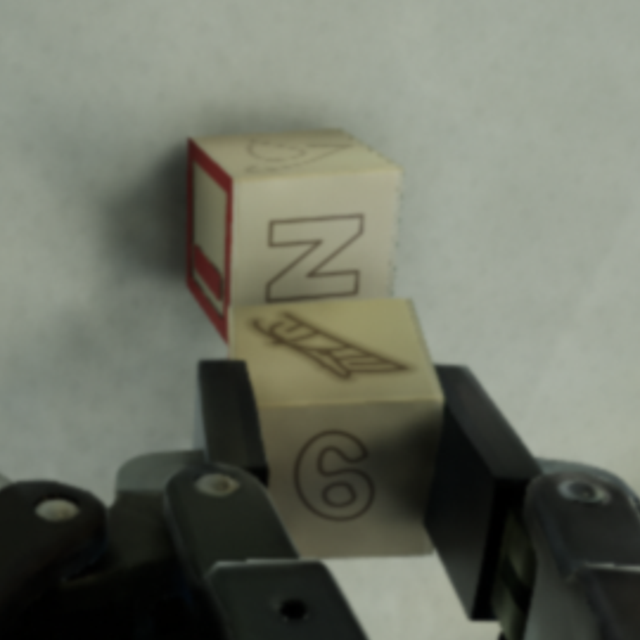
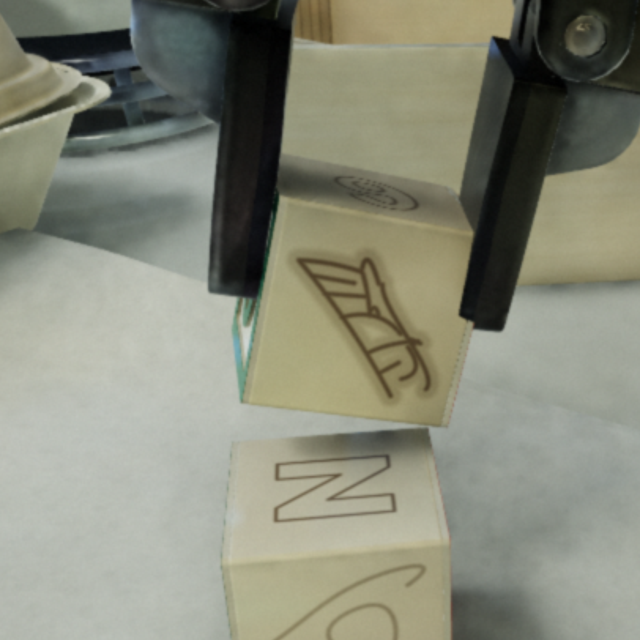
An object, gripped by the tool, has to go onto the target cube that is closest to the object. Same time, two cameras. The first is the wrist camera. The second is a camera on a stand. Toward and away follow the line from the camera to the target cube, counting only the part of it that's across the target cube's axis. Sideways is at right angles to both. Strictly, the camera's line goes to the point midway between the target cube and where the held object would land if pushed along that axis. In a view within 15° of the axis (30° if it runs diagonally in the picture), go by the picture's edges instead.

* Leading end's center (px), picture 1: [317, 376]
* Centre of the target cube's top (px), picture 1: [314, 258]
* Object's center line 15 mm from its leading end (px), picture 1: [326, 427]
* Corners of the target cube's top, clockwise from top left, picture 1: [232, 178], [405, 167], [388, 331], [227, 346]
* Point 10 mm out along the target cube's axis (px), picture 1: [336, 279]
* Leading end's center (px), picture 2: [334, 377]
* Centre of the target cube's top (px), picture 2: [334, 486]
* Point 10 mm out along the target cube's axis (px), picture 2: [329, 426]
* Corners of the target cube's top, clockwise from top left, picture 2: [231, 439], [428, 424], [451, 541], [219, 562]
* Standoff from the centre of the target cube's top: 8 mm
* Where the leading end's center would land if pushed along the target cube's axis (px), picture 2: [337, 419]
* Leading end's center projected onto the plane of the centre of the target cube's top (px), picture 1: [302, 358]
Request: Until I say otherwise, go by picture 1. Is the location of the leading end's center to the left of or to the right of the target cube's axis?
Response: Left
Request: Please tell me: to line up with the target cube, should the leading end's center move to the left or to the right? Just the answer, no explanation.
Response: Right
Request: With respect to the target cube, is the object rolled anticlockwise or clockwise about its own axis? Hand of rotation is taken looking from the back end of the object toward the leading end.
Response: Anticlockwise
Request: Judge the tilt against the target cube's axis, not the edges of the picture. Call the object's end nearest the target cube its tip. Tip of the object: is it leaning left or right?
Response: Right.
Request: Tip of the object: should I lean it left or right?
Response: Left.
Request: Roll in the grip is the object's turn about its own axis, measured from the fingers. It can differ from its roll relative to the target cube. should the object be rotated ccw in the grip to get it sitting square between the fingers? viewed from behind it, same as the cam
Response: no
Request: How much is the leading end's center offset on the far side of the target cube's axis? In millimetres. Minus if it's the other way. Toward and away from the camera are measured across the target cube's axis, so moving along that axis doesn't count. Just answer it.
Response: 13
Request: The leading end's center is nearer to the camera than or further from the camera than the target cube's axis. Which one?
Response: Further
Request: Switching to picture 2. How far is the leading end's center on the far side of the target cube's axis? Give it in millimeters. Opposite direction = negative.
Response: 19
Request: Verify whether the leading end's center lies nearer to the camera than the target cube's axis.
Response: No
